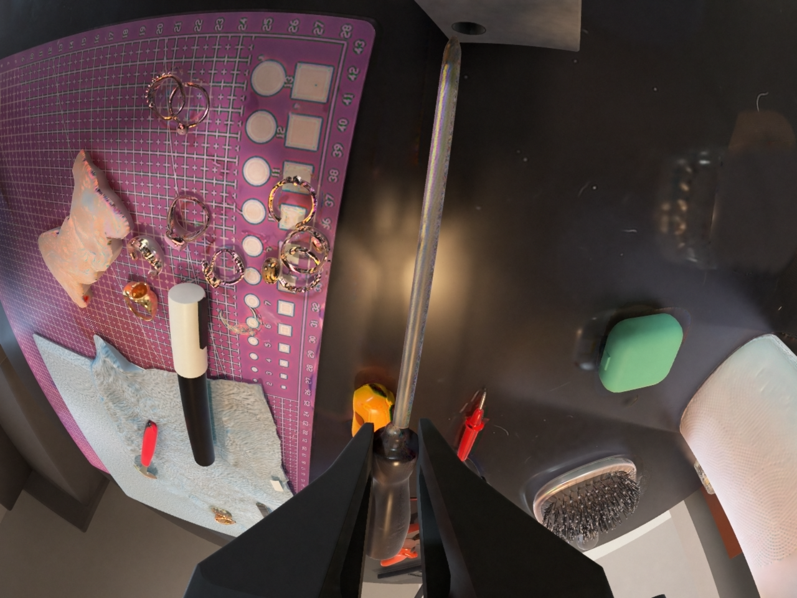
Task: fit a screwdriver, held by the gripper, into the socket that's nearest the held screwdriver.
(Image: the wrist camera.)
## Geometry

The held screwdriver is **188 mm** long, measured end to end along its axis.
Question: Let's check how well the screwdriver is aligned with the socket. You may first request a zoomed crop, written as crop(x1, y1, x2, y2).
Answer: crop(340, 0, 570, 230)
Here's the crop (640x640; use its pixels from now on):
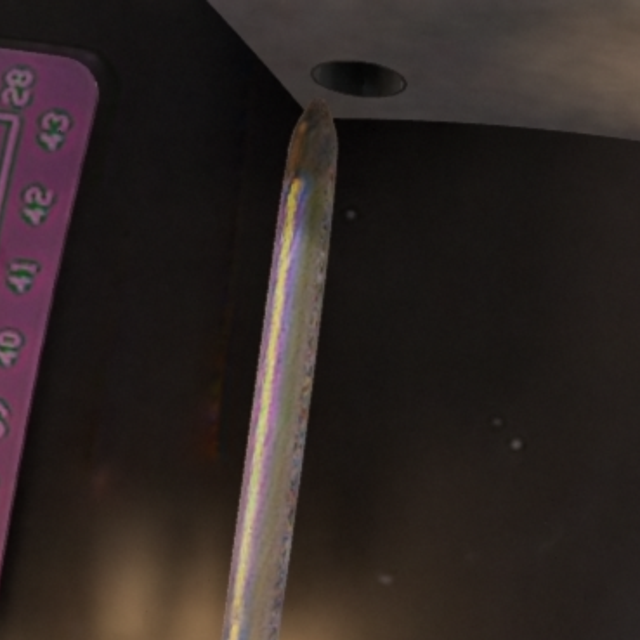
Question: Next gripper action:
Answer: Tilt the screwdriver's back end 2° toward the camera, pivoting on its leading end. Shift the screwdriver 3.0 mm right and 5.5 mm away from the camera. Then slide it straight in.
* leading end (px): (319, 98)
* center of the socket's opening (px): (358, 79)
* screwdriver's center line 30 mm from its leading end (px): (269, 452)
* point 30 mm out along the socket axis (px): (323, 404)
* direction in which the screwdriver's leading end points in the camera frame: [0.13, -0.92, -0.38]
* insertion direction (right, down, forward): [0.11, -0.93, -0.34]
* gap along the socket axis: 4.8 mm
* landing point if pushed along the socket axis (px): (324, 48)
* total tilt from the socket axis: 3°
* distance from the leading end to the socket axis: 6.3 mm
